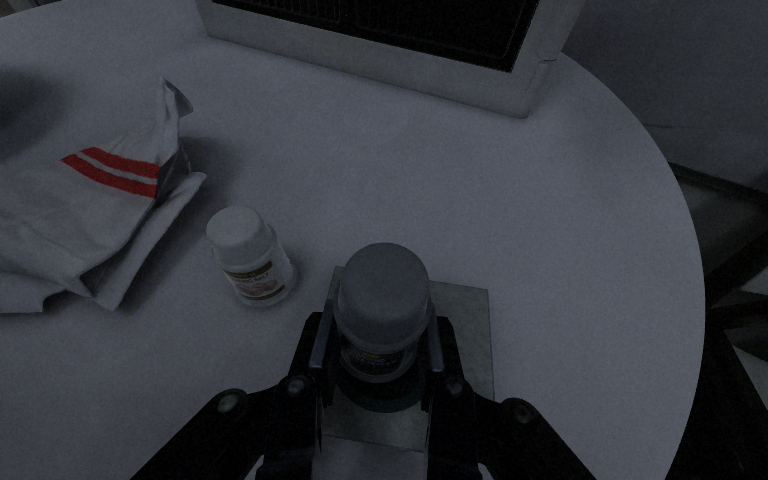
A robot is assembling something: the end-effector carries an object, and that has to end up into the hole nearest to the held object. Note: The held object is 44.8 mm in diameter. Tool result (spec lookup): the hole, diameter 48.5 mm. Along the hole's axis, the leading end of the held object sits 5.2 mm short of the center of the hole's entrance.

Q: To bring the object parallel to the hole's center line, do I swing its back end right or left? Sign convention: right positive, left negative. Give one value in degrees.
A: 0

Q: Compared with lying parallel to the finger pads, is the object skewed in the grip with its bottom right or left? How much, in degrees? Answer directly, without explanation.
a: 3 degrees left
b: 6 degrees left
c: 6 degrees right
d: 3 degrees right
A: a

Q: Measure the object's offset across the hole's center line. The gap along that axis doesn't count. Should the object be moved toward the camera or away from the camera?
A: toward the camera

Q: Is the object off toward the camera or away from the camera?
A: away from the camera

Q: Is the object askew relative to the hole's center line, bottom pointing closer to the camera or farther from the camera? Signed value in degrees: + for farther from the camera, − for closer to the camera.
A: +1

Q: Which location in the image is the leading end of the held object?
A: [377, 336]

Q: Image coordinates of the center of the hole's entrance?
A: [385, 348]

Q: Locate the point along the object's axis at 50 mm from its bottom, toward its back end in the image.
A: [382, 299]

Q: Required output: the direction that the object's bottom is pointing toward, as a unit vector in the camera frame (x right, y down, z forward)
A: [-0.06, 0.55, 0.83]

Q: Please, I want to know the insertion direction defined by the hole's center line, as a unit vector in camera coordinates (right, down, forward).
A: [-0.06, 0.56, 0.82]

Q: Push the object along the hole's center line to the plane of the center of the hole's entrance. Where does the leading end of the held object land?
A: [376, 339]
